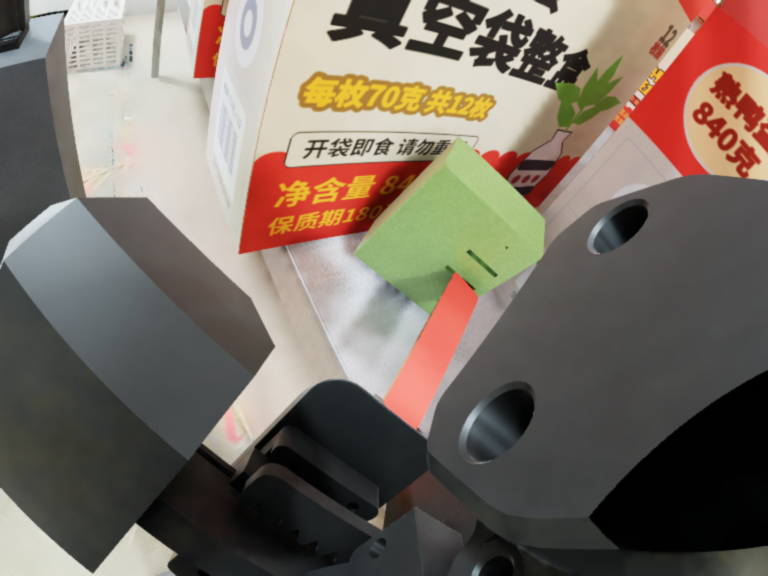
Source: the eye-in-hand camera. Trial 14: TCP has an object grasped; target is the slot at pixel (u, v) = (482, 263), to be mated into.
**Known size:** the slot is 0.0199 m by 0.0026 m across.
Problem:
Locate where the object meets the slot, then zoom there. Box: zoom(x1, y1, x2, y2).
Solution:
zoom(320, 220, 530, 430)
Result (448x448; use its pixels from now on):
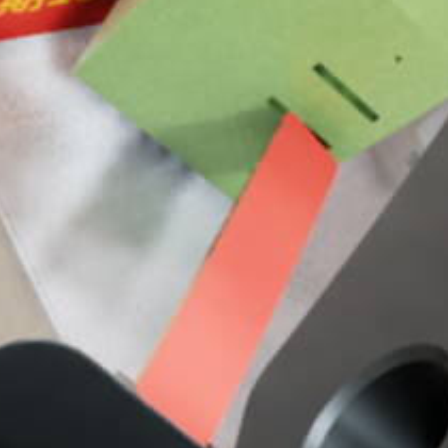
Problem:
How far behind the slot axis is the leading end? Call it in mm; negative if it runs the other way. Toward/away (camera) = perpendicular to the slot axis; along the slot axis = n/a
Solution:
+13
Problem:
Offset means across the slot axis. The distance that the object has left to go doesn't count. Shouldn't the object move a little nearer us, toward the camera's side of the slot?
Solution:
Yes
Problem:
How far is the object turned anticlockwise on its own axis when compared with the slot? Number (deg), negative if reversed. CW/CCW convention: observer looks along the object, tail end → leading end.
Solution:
-5
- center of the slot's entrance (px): [346, 93]
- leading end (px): [312, 138]
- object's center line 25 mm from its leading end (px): [276, 211]
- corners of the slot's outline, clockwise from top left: [311, 68], [319, 62], [380, 117], [372, 122]
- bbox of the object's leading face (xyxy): [285, 108, 339, 166]
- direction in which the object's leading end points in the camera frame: [0.45, -0.63, 0.63]
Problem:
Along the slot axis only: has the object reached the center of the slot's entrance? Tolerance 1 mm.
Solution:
no
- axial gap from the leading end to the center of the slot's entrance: 4 mm
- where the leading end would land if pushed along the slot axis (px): [315, 127]
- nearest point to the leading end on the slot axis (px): [343, 104]
